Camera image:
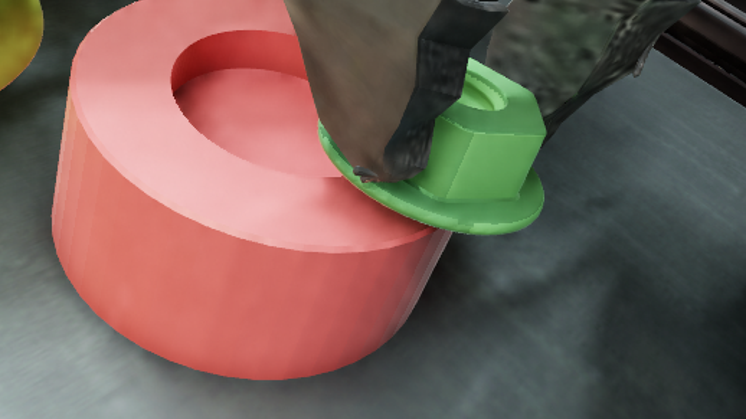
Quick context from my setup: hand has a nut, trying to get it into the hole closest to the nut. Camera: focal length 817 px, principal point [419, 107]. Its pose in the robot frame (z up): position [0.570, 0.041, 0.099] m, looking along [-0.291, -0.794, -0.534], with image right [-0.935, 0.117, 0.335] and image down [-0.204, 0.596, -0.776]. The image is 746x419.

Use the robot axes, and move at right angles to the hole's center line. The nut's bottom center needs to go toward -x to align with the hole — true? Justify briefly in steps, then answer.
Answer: Move to the right ≈ -22.7 mm, along [-0.96, 0.28, 0.00]
Move away from the viewer ≈ 7.4 mm, along [-0.28, -0.96, 0.00]
x: -22.7 × -0.96 + 7.4 × -0.28 = 19.7 mm
So: No
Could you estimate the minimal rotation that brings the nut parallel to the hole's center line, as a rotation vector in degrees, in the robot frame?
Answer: [-9, 2, 0]
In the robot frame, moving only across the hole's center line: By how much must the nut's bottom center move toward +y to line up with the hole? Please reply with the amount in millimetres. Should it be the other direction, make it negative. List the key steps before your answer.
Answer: Move to the right ≈ -22.7 mm, along [-0.96, 0.28, 0.00]
Move away from the viewer ≈ 7.4 mm, along [-0.28, -0.96, 0.00]
y: -22.7 × 0.28 + 7.4 × -0.96 = -13.5 mm
So: -13.5
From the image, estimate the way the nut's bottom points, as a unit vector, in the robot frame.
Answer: [0.04, 0.15, -0.99]
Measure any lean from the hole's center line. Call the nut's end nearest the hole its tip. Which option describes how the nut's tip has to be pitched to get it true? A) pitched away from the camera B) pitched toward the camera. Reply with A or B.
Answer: A
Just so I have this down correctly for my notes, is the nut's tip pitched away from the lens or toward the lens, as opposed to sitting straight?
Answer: Toward
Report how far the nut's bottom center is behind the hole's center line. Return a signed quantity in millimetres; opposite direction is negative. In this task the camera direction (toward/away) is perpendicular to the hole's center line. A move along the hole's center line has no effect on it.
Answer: -7.4
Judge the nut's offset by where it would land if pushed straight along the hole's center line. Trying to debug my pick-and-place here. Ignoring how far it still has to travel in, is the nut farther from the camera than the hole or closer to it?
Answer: Closer
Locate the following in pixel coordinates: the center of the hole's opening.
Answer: [291, 96]
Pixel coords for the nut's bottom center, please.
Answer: [429, 163]
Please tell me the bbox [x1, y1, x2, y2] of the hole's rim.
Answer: [171, 30, 401, 177]
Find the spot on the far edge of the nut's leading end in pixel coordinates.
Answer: [438, 116]
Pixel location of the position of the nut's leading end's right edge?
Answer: [539, 204]
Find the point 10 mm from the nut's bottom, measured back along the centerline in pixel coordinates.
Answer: [454, 104]
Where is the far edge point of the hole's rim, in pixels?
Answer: [320, 43]
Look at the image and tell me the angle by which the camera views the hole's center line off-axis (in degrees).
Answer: 55
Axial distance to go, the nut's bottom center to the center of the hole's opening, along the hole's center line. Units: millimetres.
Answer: 2.9 mm
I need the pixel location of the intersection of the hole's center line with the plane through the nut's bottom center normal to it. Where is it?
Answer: [296, 81]
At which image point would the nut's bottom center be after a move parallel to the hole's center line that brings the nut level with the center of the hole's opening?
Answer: [422, 178]
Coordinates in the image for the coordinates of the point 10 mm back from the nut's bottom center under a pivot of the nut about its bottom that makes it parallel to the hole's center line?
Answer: [454, 109]
